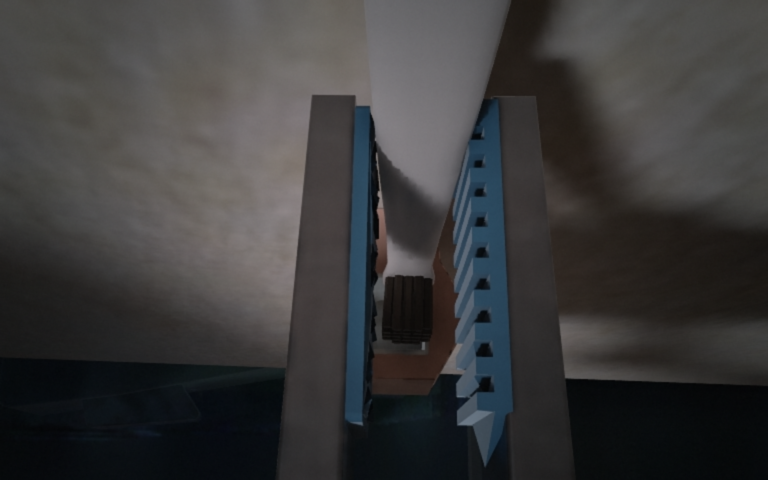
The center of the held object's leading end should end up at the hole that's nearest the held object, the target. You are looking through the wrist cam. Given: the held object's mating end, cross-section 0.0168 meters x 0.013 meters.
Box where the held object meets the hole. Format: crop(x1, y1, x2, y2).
crop(320, 220, 520, 420)
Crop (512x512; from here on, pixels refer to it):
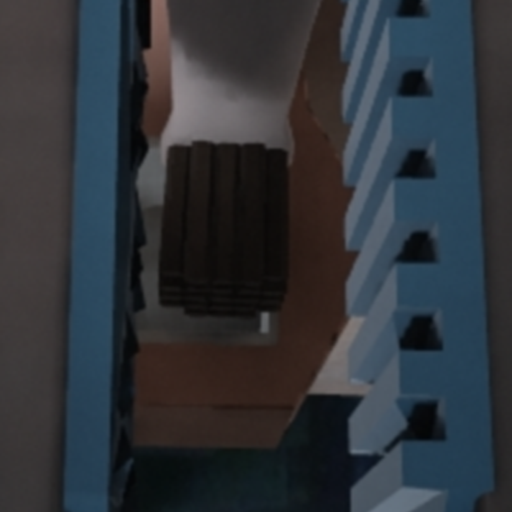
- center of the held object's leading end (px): (221, 240)
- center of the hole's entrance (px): (197, 237)
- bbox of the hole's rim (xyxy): [118, 145, 274, 333]
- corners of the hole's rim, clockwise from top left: (123, 145), (274, 147), (274, 333), (118, 330)
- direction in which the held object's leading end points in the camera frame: [0.01, 0.32, 0.95]
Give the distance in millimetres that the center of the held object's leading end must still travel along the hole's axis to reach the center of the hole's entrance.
Can't tell exactly from nearly end-on: about 6 to 25 mm. A look from the side would settle it.
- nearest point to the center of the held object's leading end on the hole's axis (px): (197, 213)
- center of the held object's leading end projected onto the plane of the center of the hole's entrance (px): (220, 263)
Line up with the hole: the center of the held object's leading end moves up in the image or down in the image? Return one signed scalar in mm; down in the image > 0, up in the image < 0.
-3
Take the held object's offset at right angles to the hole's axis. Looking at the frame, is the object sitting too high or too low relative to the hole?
Too low
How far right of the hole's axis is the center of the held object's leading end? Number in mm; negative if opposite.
2
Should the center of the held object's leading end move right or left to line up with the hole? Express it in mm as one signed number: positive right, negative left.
-2
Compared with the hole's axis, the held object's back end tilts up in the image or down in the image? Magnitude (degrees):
0 deg
